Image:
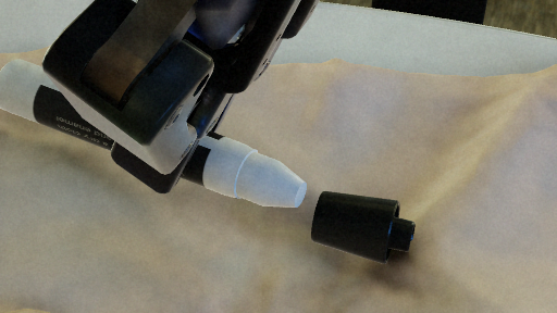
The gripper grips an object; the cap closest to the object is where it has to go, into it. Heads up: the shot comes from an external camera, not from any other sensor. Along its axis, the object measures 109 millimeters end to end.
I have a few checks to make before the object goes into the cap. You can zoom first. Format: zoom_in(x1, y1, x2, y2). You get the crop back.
zoom_in(130, 73, 370, 313)
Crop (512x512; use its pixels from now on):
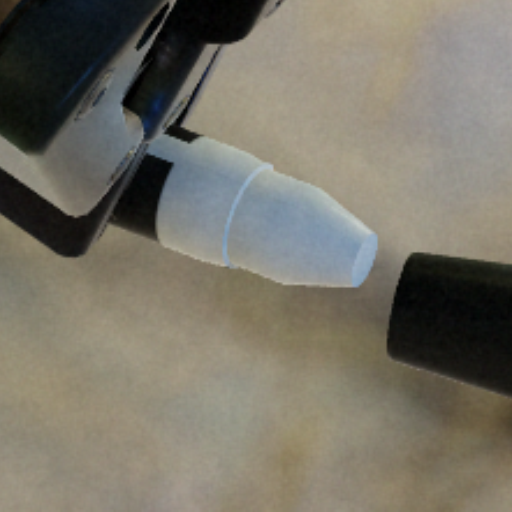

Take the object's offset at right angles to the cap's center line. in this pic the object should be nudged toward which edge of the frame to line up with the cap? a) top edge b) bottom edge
b

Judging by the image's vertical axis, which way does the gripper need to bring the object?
Down

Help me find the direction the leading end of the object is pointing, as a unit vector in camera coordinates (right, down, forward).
[0.88, 0.33, -0.34]

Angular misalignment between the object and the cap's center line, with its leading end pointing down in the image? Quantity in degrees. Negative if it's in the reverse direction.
8

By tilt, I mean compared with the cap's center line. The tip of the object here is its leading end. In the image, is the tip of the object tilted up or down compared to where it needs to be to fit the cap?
down

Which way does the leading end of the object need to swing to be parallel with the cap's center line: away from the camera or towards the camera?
Away

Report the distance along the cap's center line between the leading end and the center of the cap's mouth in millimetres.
4.9 mm

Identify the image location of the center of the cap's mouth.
(402, 305)

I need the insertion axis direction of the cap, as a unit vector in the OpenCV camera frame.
[0.95, 0.20, -0.23]

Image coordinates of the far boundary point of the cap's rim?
(410, 307)

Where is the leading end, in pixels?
(364, 260)

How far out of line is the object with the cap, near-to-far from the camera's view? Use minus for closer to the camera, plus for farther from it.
-8.7 mm

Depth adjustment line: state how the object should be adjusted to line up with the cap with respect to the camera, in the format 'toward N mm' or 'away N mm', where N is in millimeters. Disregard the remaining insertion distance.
away 8.7 mm

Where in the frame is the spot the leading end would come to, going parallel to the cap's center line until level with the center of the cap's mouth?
(398, 267)

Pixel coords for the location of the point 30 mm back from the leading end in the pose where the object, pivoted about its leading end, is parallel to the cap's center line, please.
(161, 216)

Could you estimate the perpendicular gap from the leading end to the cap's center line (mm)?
10.1 mm
